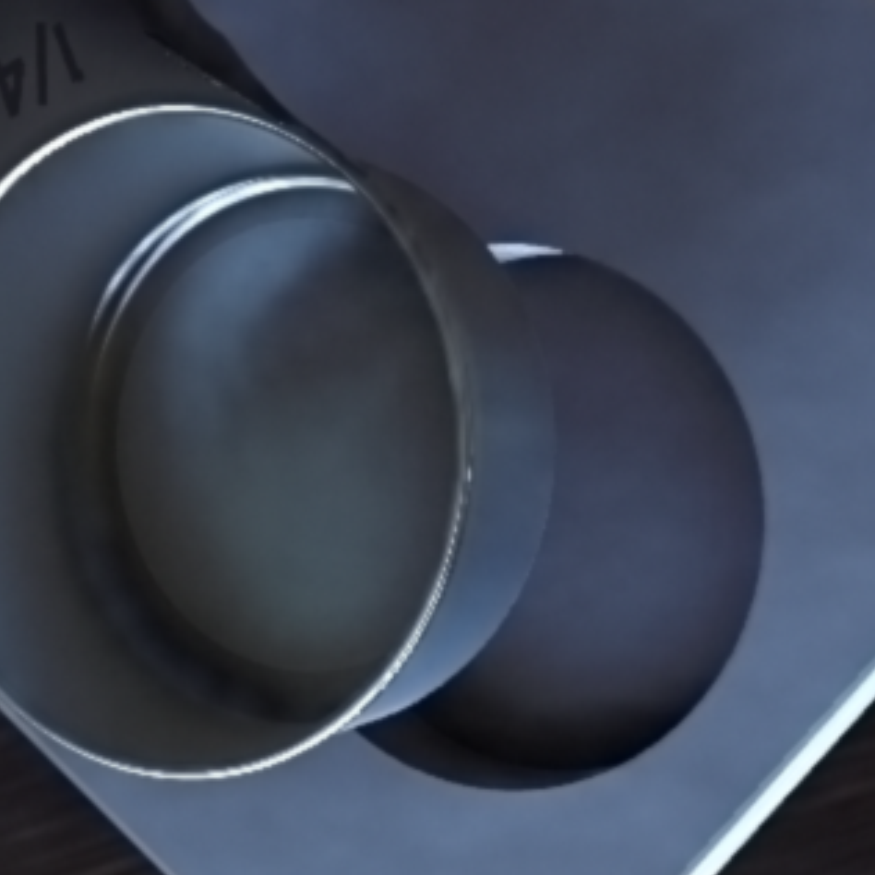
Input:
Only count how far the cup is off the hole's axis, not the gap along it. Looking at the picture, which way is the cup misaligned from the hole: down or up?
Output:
Up
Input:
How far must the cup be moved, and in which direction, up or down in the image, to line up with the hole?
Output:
8.8 mm down
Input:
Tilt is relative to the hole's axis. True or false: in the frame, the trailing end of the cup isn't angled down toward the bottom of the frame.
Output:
True
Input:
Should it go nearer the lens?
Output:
Yes
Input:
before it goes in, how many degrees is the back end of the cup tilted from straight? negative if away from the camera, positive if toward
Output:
-4°
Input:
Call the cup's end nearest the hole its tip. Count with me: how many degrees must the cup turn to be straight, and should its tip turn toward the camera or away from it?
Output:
4 degrees, away from the camera.
